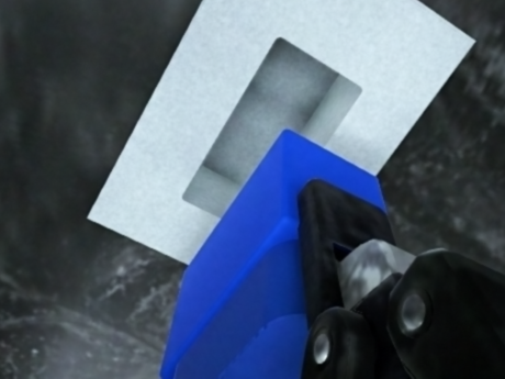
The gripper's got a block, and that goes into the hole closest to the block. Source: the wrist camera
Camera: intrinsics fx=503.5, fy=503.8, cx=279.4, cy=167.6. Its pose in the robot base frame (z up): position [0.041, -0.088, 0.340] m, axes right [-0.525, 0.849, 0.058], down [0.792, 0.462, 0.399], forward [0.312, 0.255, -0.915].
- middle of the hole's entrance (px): [269, 145]
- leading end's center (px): [274, 229]
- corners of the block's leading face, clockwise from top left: [285, 126], [380, 178], [266, 308], [182, 273]
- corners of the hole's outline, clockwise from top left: [278, 35], [364, 88], [261, 239], [180, 198]
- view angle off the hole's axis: 21 deg
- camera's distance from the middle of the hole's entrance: 16.8 cm
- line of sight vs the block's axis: 40 deg
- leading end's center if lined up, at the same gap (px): [272, 175]
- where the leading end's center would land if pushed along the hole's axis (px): [271, 193]

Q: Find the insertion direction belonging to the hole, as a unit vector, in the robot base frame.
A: [0.00, 0.00, -1.00]

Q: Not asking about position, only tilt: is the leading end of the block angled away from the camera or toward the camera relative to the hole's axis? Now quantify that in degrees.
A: toward, 9 deg

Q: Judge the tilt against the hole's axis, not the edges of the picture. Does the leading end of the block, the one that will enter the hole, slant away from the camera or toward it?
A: toward

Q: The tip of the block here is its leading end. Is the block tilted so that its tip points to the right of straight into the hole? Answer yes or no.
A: yes

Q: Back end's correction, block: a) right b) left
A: a

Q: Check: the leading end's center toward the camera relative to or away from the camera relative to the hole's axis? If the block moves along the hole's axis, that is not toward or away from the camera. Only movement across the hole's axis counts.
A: away

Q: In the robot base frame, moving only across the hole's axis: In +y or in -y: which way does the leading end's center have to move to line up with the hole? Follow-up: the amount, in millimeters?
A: -y, 9.8 mm

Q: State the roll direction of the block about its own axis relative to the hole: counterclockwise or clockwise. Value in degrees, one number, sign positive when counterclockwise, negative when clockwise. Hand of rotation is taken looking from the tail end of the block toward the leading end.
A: 1
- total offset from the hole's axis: 17.7 mm
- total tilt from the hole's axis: 10 deg
